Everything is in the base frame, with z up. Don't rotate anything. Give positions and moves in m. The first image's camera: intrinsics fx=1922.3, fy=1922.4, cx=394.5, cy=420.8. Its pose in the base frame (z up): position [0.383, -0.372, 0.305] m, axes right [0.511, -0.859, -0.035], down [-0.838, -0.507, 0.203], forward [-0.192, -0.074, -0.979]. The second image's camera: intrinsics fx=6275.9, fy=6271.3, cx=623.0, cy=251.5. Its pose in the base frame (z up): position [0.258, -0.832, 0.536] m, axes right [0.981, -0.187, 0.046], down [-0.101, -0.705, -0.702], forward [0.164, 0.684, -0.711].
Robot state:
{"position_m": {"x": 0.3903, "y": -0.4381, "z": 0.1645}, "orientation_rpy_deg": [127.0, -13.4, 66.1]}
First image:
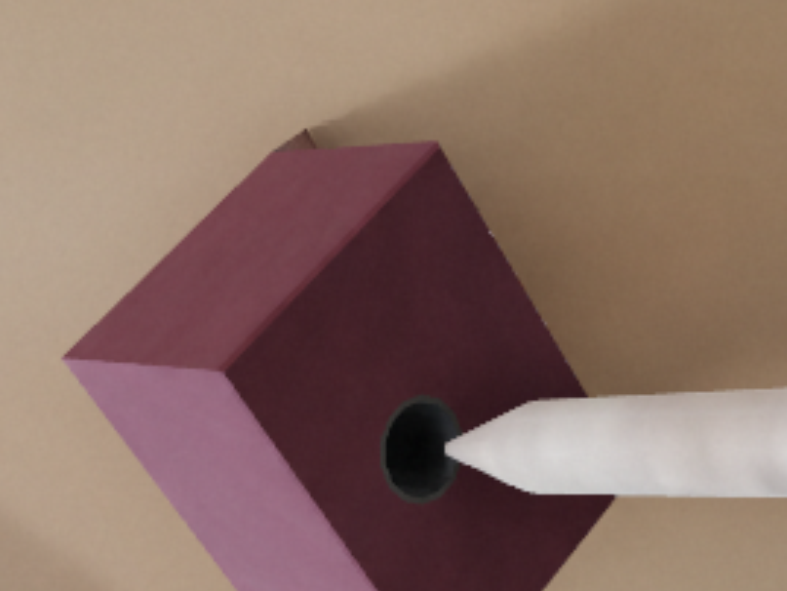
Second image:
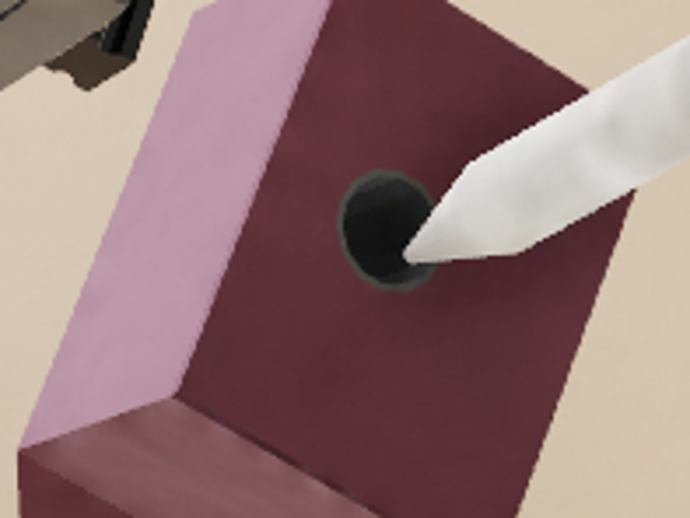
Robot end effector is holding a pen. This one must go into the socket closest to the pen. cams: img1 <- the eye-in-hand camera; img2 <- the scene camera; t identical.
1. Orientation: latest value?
[127.0, -13.4, 66.1]
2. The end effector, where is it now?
{"x": 0.3903, "y": -0.4381, "z": 0.1645}
